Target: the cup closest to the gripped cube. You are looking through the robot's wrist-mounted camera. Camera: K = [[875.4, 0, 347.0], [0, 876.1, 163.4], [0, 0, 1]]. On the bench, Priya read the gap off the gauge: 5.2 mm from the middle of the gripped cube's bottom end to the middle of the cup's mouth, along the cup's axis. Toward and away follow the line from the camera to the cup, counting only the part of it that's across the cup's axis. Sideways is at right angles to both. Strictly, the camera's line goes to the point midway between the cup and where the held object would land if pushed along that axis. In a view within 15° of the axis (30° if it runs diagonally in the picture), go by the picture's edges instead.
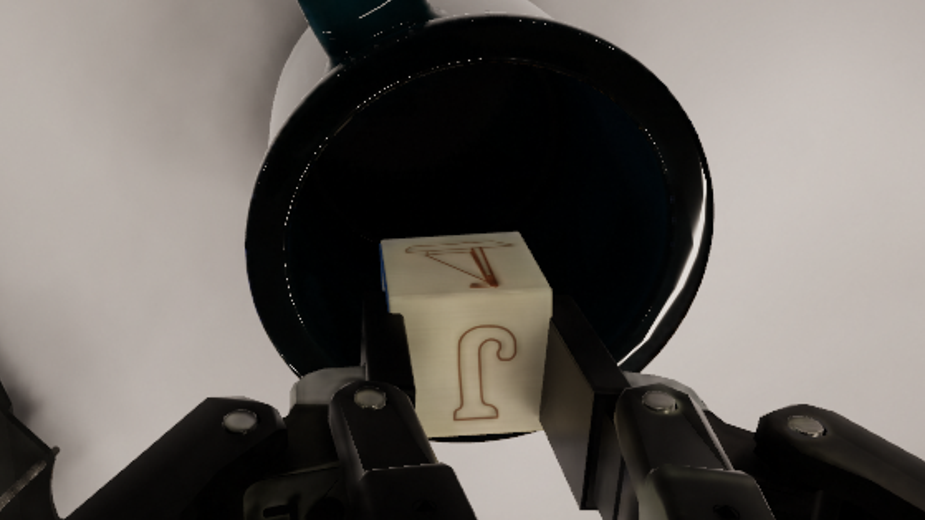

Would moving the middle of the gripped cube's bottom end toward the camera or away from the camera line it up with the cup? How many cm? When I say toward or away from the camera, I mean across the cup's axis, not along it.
0.47 cm toward
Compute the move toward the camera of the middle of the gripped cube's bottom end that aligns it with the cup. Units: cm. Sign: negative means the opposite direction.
+0.47
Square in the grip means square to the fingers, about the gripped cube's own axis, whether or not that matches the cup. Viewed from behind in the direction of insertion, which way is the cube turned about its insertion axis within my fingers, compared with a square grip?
Anticlockwise
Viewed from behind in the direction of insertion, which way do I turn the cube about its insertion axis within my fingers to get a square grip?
Clockwise
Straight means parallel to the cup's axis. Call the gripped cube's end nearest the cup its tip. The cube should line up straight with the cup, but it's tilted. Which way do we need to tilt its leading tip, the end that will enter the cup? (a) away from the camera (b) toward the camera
b
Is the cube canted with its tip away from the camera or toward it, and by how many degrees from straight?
Tip away from the camera, 5.5°
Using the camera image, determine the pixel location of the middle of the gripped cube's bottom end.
[451, 297]
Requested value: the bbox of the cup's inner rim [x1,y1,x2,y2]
[288, 63, 675, 413]
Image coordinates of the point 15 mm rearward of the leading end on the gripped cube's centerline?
[460, 330]
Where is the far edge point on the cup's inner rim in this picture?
[538, 401]
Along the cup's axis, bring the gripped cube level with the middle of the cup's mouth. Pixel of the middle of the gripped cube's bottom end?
[447, 285]
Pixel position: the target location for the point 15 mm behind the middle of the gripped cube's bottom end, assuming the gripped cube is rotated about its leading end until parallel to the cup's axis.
[463, 335]
